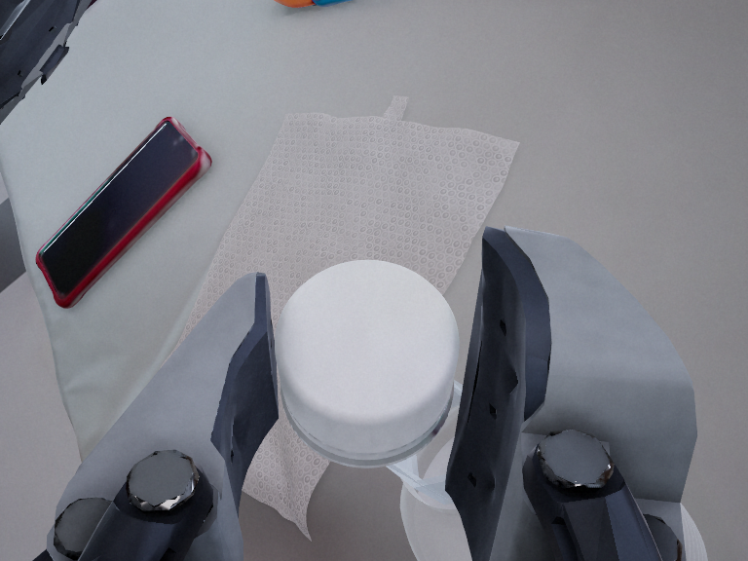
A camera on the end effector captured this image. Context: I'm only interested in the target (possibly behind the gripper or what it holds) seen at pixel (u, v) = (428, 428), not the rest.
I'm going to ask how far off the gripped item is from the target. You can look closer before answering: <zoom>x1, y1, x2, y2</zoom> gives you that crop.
<zoom>250, 181, 630, 561</zoom>
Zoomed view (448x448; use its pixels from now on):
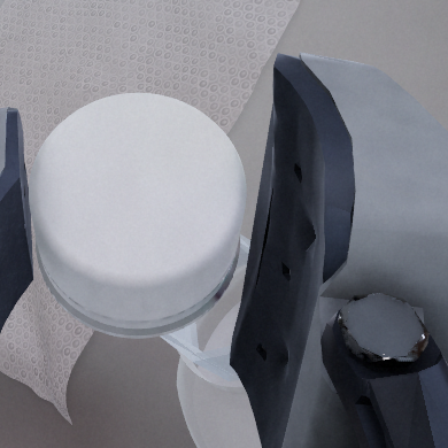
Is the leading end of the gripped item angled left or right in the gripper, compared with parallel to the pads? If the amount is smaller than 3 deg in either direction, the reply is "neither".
neither
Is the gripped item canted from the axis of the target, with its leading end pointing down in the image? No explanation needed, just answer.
Yes
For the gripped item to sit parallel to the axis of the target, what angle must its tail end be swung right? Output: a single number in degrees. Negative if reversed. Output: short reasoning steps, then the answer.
Leading end at (137, 238)
20 mm back along its center line: (136, 182)
If it were straight, that would be at (74, 192)
The difference has a component of 56.3 px right
At about 6.39 px/mm, that's 56.3 / 6.39 = 8.8 mm
Its tail end leans asin(8.8 / 20) = 26° that way, so its leading end points left
Final answer: -26
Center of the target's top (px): (209, 291)
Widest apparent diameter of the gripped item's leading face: 203 px
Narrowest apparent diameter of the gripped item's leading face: 188 px
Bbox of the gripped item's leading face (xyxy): [36, 149, 239, 338]
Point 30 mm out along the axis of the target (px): (136, 238)
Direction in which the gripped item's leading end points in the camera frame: [0.00, 0.51, 0.86]
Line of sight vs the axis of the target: 28 deg
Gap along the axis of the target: 30.2 mm
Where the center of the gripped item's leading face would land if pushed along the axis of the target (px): (211, 291)
